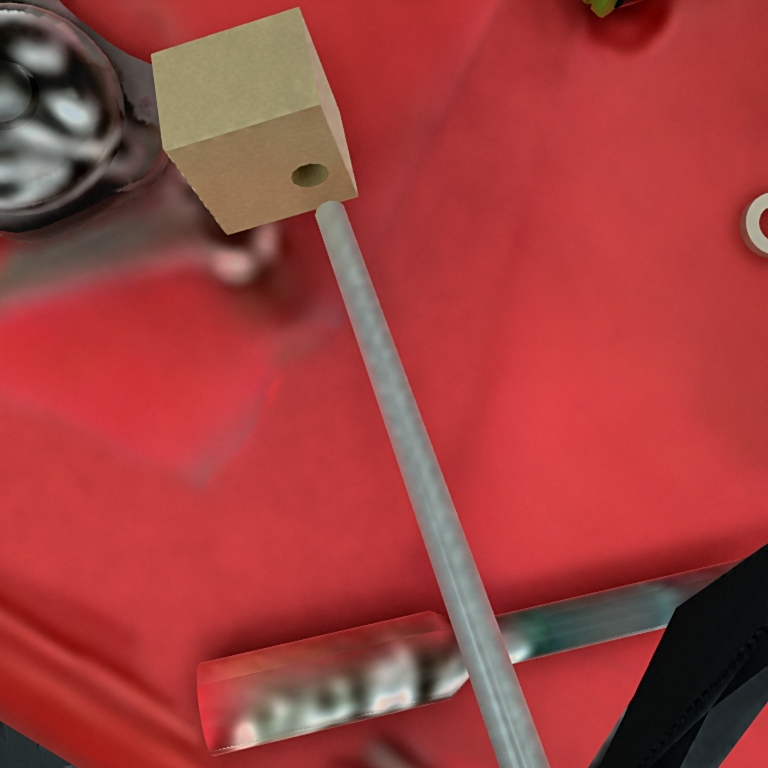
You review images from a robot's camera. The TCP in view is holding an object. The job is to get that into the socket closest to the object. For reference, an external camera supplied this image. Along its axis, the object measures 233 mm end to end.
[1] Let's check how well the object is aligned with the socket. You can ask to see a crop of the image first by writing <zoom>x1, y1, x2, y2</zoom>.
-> <zoom>260, 130, 460, 330</zoom>
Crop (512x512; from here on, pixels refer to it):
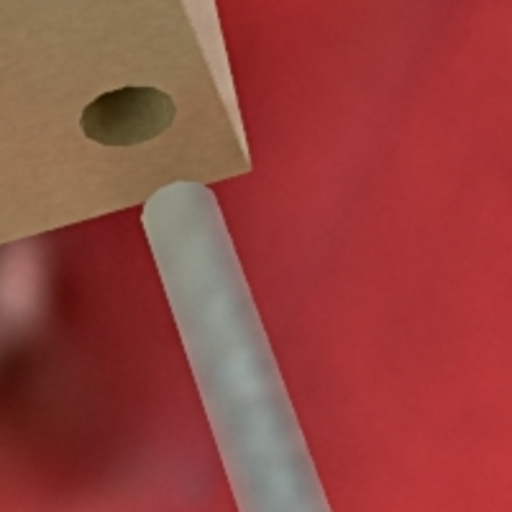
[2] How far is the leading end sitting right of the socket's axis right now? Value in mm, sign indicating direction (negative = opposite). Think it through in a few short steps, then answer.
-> Leading end at (177, 205), socket at (128, 116)
Gap along the axis ≈ 9.7 mm
Pushed straight in, it lands at (159, 116)
Its miss has a component of 30.4 px right
Scale that way ≈ 11.1 px/mm
Offset = 30.4 / 11.1 = 2.7 mm
So: 2.7
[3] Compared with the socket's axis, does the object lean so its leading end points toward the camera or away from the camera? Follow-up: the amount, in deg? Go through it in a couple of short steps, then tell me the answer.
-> Leading end at (177, 205)
20 mm back along its center line: (231, 362)
If it were straight, that would be at (218, 400)
The difference has a component of 28.4 px toward the camera
At about 5.81 px/mm, that's 28.4 / 5.81 = 4.9 mm
Its tail end leans asin(4.9 / 20) = 14° that way, so its leading end points away from the camera
So: away, 14 deg
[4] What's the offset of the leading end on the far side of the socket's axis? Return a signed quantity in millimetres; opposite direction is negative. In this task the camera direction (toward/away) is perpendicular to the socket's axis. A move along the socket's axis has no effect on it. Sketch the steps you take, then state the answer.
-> Leading end at (177, 205), socket at (128, 116)
Gap along the axis ≈ 9.7 mm
Pushed straight in, it lands at (159, 116)
Its miss has a component of 5.4 px away from the camera
Scale that way ≈ 6.74 px/mm
Offset = 5.4 / 6.74 = 0.8 mm
So: 0.8
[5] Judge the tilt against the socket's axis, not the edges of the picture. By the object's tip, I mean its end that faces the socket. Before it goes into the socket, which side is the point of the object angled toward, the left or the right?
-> It's angled toward the left.
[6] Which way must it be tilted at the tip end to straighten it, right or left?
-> right
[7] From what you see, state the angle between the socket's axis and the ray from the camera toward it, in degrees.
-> 54 deg
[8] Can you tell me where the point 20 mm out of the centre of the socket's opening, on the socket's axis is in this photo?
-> (166, 305)
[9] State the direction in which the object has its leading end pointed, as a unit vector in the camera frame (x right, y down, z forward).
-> [-0.26, -0.77, 0.58]
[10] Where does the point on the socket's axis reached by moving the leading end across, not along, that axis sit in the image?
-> (146, 206)
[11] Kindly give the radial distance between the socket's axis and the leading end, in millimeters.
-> 2.9 mm
